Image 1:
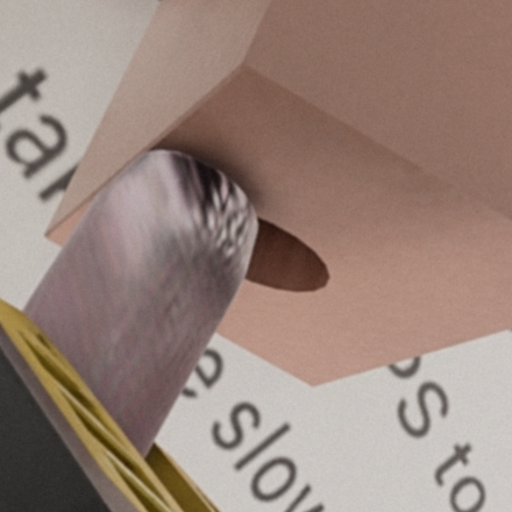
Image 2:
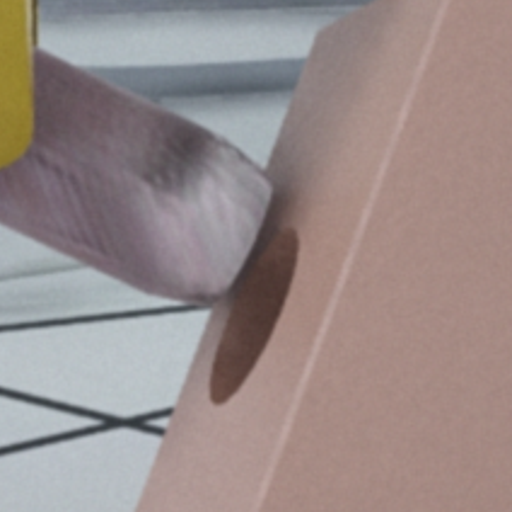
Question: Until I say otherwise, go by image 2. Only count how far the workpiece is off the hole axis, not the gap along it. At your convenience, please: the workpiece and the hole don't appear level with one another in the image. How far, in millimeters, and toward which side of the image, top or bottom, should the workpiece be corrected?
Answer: Toward the bottom, 6.7 mm
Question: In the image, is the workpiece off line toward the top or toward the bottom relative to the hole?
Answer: Toward the top
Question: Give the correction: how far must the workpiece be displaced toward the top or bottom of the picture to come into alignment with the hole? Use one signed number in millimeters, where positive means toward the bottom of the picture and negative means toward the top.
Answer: +6.7 mm
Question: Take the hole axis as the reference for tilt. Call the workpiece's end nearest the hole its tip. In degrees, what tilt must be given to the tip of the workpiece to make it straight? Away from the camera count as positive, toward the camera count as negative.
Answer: +7°
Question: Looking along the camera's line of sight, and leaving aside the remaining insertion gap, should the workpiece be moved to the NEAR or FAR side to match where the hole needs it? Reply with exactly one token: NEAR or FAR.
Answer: NEAR
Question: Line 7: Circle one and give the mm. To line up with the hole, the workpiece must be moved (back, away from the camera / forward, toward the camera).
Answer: Forward, toward the camera, 13.0 mm
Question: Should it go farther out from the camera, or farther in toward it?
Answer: Farther in toward the camera, 13.0 mm.
